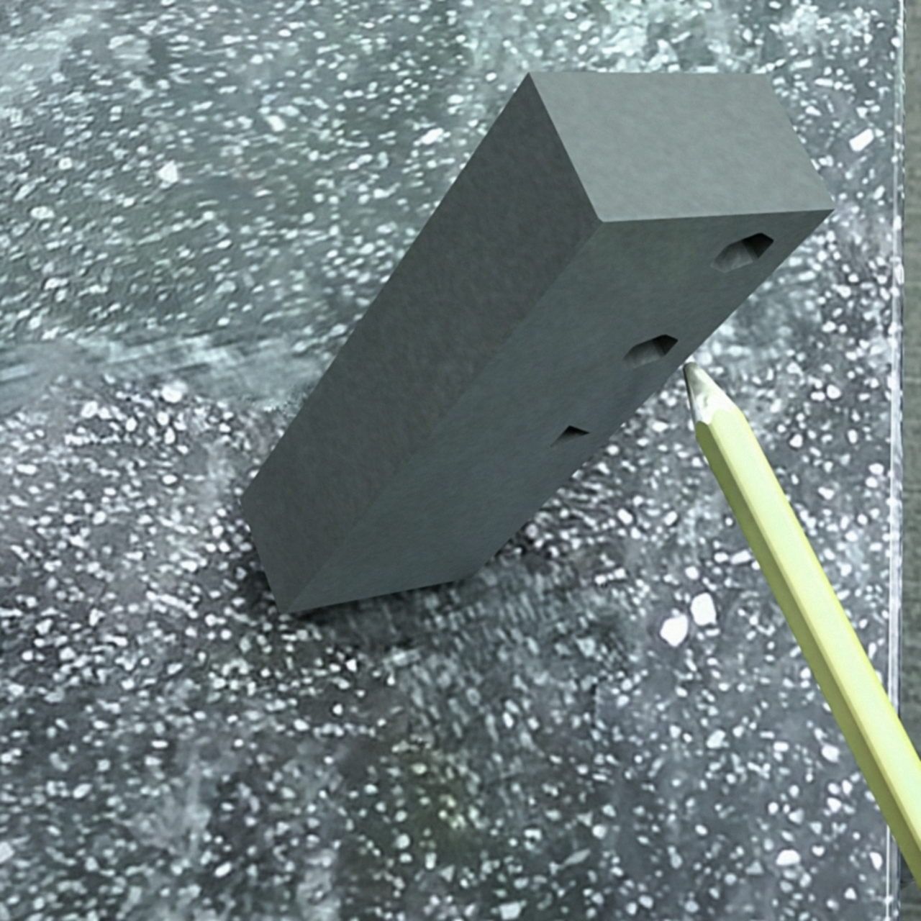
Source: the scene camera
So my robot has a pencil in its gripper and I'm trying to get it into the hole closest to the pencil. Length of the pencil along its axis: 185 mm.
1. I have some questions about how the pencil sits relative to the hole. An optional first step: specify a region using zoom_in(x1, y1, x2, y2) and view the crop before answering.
zoom_in(550, 240, 840, 530)
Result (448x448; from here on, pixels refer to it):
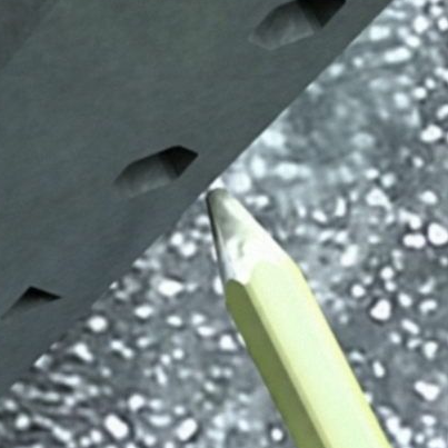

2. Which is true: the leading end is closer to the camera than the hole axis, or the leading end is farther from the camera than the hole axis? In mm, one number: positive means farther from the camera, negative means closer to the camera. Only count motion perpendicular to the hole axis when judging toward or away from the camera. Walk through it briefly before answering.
Leading end at (214, 191), hole at (152, 172)
Gap along the axis ≈ 6.6 mm
Pushed straight in, it lands at (188, 136)
Its miss has a component of 16.6 px closer to the camera
Scale that way ≈ 3.57 px/mm
Offset = 16.6 / 3.57 = 4.6 mm
Answer: -4.6

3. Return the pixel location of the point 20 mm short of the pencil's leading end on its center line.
(299, 360)

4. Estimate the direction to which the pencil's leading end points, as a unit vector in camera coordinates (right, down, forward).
[-0.37, -0.86, 0.35]

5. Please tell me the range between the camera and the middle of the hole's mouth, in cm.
26.5 cm

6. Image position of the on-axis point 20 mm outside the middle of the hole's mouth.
(230, 336)

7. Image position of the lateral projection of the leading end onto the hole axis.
(178, 225)
